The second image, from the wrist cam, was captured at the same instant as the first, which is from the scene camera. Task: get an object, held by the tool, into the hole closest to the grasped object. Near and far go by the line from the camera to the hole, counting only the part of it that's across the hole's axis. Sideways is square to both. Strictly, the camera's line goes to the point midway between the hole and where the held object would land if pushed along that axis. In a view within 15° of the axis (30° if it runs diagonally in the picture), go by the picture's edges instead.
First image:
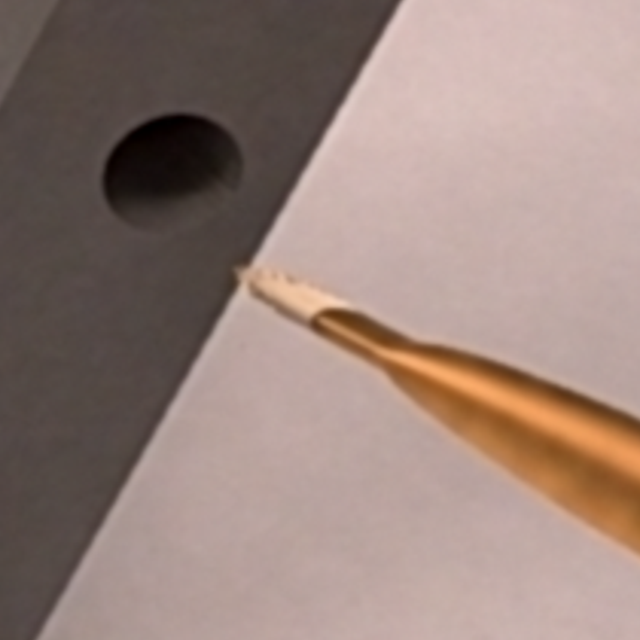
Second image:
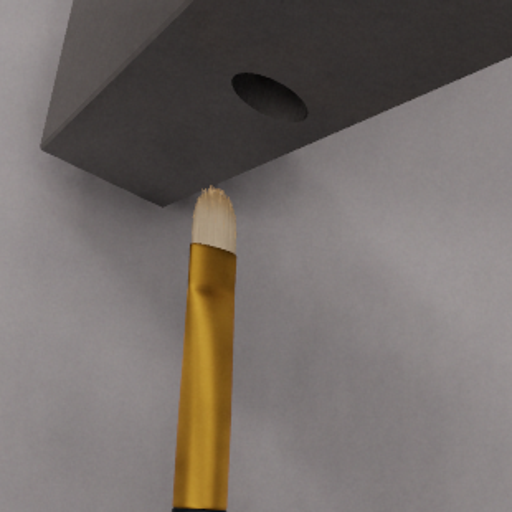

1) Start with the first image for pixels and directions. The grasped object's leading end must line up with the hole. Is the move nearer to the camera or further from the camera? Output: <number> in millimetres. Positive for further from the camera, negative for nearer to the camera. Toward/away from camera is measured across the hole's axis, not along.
+3.8
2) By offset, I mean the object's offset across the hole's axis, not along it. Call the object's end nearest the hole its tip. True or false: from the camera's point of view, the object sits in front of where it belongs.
True
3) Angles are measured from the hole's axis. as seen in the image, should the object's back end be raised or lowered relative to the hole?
it should be lowered.
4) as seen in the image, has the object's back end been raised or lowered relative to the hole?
it's been raised.
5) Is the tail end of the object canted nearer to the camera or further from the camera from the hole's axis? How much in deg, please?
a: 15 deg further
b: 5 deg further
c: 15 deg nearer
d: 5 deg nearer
b
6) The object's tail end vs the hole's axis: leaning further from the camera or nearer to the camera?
further
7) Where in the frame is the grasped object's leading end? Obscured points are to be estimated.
(245, 273)
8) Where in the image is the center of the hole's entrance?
(172, 173)
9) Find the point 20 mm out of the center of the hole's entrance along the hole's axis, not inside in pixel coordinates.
(356, 343)
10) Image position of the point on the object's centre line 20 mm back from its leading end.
(490, 405)
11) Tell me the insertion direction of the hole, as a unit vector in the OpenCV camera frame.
[-0.56, -0.53, 0.64]
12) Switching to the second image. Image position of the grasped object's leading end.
(217, 186)
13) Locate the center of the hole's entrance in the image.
(270, 98)
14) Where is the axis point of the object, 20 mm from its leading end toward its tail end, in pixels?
(209, 340)
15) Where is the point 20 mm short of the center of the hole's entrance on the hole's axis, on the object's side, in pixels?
(229, 251)
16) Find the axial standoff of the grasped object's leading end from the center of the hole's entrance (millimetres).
13.1 mm
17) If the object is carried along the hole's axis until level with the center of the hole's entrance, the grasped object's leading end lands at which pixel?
(244, 83)
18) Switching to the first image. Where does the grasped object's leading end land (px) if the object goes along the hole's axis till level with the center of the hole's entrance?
(126, 163)
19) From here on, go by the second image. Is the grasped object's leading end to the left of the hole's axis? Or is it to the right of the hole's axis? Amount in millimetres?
left, 3.7 mm
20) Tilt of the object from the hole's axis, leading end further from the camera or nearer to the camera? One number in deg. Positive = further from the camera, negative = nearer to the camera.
+5
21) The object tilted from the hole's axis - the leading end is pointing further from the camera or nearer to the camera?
further
